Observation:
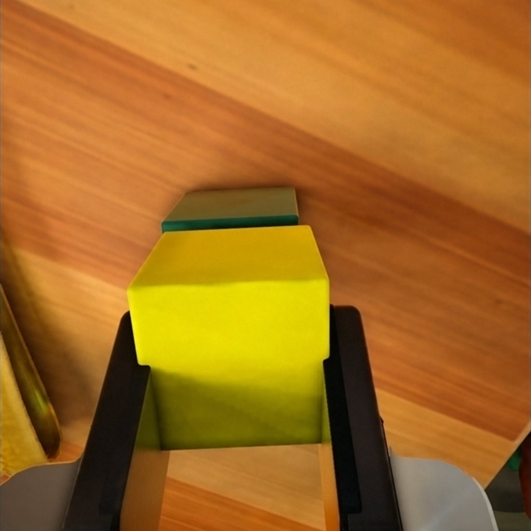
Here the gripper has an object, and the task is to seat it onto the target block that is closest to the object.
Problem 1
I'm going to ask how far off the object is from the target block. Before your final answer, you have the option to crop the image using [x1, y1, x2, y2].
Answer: [120, 140, 410, 430]
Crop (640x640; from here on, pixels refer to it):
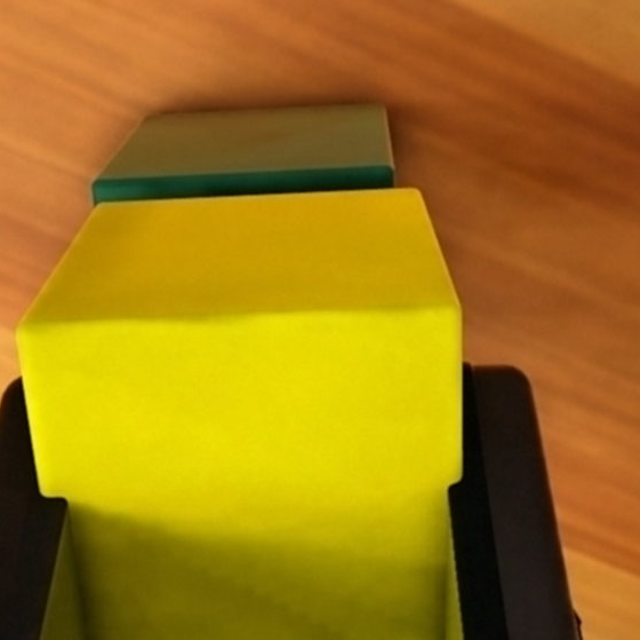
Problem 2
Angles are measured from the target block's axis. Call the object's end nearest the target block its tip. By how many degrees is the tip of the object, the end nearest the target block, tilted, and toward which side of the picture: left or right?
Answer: 2° to the left
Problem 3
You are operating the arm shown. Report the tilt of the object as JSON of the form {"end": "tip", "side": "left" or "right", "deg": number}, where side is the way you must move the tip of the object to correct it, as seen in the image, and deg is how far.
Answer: {"end": "tip", "side": "right", "deg": 2}
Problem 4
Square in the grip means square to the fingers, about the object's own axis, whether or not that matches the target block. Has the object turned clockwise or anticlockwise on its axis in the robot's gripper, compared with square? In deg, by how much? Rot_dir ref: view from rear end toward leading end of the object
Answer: Anticlockwise, 1°
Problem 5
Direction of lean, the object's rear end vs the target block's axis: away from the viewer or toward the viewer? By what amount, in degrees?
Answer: Toward, 1°
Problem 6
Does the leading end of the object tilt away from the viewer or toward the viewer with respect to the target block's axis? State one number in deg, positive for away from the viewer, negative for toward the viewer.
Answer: 1
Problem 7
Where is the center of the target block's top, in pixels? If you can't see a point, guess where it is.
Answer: (252, 316)
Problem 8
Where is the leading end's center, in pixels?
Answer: (267, 343)
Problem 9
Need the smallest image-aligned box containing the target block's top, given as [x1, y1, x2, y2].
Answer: [86, 166, 404, 451]
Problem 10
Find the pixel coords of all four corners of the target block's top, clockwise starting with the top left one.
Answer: (86, 180), (396, 166), (404, 441), (123, 451)
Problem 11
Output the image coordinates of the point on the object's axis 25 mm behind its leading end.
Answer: (255, 480)
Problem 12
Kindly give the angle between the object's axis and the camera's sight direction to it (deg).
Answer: 24°
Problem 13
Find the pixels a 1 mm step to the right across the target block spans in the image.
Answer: 10.1
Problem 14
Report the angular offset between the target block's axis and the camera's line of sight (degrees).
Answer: 24°
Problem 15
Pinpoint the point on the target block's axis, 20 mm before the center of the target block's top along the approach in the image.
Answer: (232, 411)
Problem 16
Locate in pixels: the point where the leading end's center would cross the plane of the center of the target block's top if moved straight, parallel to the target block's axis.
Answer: (272, 318)
